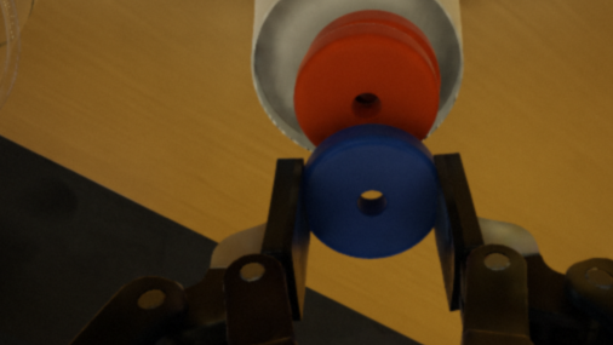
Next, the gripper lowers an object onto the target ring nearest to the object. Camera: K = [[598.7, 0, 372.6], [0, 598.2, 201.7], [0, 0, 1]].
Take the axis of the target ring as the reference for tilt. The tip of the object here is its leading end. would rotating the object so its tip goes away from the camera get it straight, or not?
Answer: no

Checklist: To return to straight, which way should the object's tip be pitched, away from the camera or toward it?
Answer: The tip should be pitched 5.9° toward the camera.

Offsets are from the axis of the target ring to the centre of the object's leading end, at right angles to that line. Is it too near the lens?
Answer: No

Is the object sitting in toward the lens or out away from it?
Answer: out
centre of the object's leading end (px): (371, 184)
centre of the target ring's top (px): (366, 106)
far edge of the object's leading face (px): (373, 240)
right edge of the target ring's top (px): (439, 103)
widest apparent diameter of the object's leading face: 137 px
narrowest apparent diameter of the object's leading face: 118 px
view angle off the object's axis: 30.2 degrees
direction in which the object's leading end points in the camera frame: [-0.03, -0.53, 0.85]
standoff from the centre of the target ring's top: 4.2 mm
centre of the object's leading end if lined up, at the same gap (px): (367, 115)
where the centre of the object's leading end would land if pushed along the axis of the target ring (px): (370, 175)
